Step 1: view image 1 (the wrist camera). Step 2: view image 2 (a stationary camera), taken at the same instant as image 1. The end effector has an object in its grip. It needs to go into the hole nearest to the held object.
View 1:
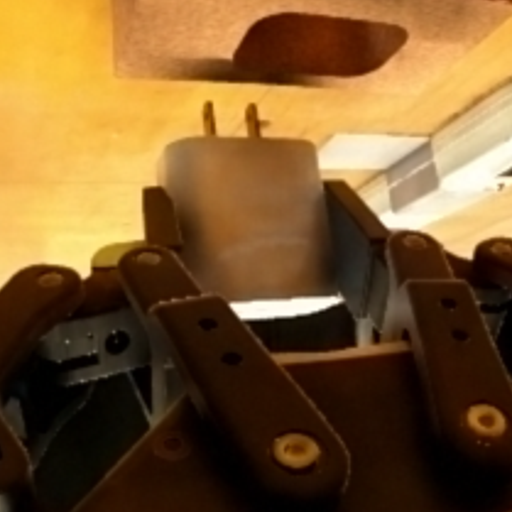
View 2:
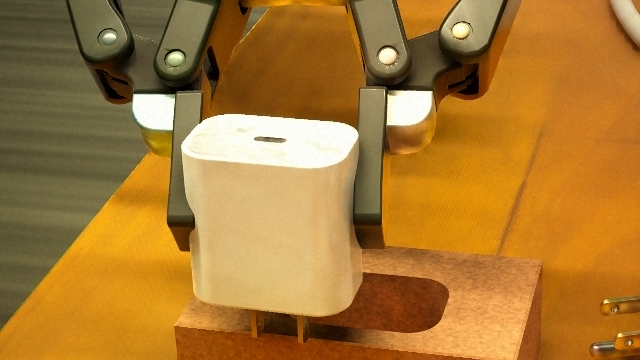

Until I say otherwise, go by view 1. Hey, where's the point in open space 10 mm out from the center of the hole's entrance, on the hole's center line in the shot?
(328,83)
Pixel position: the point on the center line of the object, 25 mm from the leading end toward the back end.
(239,188)
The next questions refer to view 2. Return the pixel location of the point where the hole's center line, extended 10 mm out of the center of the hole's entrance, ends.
(366,269)
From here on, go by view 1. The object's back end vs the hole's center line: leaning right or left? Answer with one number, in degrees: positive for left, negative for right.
-0.9
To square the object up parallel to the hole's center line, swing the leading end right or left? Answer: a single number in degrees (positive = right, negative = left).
0.9
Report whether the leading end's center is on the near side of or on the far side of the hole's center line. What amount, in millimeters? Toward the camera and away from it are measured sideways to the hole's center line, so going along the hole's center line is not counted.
18.0 mm to the far side
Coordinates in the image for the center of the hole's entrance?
(321,48)
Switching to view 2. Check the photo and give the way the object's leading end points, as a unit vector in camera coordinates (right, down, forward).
[0.04, 0.90, 0.44]
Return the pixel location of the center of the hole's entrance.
(367,299)
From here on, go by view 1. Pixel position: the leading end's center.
(228,104)
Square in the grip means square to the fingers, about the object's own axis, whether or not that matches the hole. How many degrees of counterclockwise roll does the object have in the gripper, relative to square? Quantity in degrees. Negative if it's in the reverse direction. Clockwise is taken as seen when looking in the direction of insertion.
-9.9
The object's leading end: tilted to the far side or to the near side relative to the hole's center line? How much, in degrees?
1.5° to the far side
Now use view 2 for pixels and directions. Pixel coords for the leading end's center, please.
(281,337)
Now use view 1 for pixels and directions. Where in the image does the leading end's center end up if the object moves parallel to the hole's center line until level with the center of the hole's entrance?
(227,93)
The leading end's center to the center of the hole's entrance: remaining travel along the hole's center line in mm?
3.4 mm
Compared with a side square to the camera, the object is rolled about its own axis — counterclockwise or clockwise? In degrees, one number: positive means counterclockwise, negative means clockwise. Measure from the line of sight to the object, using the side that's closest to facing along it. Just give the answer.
-21.0
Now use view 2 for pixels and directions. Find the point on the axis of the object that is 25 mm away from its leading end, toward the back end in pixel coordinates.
(276,254)
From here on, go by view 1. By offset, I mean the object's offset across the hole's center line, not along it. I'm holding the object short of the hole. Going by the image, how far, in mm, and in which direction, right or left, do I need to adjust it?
26.9 mm, right
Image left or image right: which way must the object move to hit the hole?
Image right
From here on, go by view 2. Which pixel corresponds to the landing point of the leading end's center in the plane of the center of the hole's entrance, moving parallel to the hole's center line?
(282,348)
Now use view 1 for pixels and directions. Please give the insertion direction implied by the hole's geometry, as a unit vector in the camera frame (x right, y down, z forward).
[-0.06, -0.96, 0.28]
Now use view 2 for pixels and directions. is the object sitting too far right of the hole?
no
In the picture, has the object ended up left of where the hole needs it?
Yes
